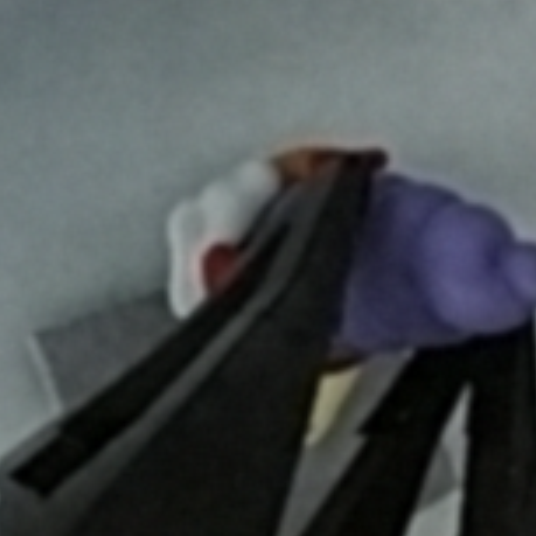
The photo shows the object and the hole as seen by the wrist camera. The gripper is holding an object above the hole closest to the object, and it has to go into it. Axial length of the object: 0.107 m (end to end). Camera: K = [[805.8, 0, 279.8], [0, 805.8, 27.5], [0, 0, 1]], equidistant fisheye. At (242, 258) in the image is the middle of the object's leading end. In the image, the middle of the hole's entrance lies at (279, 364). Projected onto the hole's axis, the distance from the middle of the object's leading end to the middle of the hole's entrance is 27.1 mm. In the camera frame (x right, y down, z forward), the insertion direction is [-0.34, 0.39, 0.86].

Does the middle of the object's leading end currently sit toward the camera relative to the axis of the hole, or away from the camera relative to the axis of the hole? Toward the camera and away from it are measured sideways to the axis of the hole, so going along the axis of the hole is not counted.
Toward

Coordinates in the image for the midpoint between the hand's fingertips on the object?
(424, 222)

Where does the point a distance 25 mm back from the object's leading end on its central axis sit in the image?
(277, 258)

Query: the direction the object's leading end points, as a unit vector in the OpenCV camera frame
[-0.35, 0.26, 0.90]

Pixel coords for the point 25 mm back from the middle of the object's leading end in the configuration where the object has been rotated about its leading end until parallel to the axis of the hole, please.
(276, 244)

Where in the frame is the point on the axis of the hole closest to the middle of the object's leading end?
(315, 363)

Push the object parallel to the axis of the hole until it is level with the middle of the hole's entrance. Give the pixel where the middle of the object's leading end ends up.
(214, 270)
